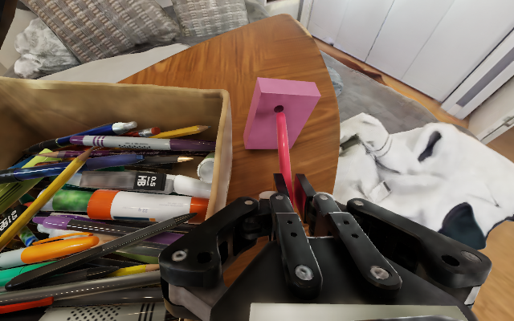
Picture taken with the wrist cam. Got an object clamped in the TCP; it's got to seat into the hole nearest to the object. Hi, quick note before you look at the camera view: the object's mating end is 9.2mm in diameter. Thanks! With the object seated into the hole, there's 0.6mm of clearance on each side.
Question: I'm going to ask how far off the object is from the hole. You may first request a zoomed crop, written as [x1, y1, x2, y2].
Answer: [220, 70, 320, 170]
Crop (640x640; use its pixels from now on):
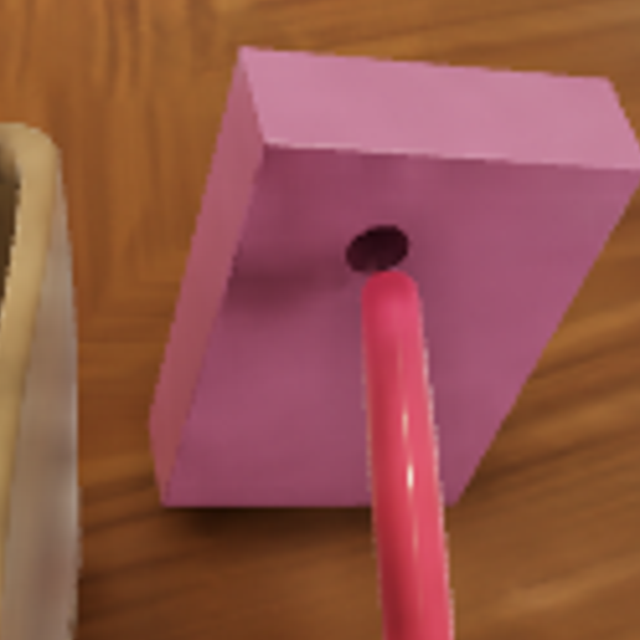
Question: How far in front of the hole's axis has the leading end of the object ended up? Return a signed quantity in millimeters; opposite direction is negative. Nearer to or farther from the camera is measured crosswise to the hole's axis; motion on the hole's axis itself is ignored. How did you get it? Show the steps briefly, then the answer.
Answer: Leading end at (388,283), hole at (377,250)
Gap along the axis ≈ 7.2 mm
Pushed straight in, it lands at (378,250)
Its miss has a component of 0.3 px away from the viewer
Scale that way ≈ 4.42 px/mm
Offset = 0.3 / 4.42 = 0.1 mm
So: -0.1
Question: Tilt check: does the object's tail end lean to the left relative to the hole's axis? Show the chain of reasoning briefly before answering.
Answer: Leading end at (388,283)
50 mm back along its center line: (410,553)
If it were straight, that would be at (467,545)
The difference has a component of 56.6 px to the left
At about 7.42 px/mm, that's 56.6 / 7.42 = 7.6 mm
Its tail end leans asin(7.6 / 50) = 9° that way, so its leading end points to the right
So: yes
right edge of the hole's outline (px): (409,239)
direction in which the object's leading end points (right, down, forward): [0.00, -0.85, 0.52]
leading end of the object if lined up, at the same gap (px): (387,283)
